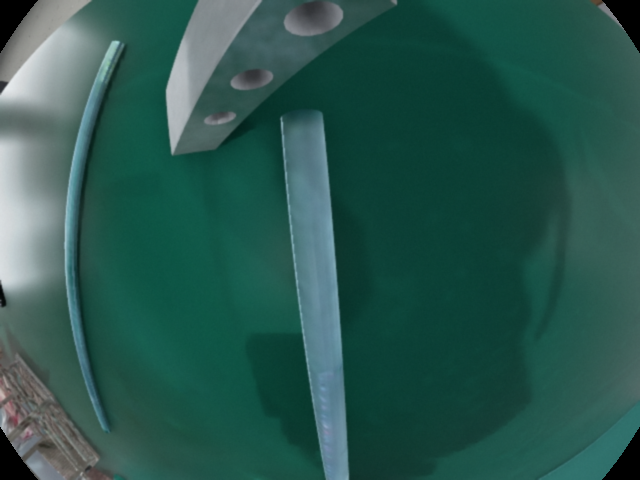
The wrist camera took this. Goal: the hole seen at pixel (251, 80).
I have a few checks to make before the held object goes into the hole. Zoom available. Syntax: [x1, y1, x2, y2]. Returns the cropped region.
[100, 0, 410, 310]
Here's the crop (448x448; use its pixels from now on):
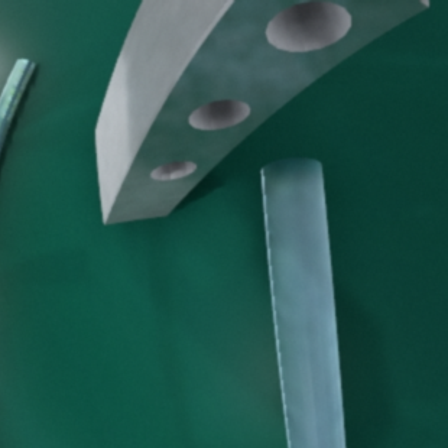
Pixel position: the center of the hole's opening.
(219, 115)
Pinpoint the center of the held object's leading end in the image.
(291, 168)
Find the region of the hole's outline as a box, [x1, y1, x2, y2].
[188, 99, 250, 129]
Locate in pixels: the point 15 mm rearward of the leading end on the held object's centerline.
(302, 288)
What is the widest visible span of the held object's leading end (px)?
60
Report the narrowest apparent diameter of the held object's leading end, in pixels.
19
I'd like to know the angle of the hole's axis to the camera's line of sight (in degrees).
61.4
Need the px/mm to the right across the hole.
7.8
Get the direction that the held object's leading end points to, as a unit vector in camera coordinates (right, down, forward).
[-0.09, -0.98, -0.15]
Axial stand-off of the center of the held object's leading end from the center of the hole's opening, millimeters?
10 mm
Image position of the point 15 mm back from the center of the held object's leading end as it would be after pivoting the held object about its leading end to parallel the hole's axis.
(315, 286)
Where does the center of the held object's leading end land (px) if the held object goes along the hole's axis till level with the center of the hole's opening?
(277, 103)
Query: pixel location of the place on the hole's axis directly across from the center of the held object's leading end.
(230, 181)
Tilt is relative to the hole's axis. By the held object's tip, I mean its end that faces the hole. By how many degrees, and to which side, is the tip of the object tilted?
6.3° to the right
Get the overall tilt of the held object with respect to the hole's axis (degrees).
6.3
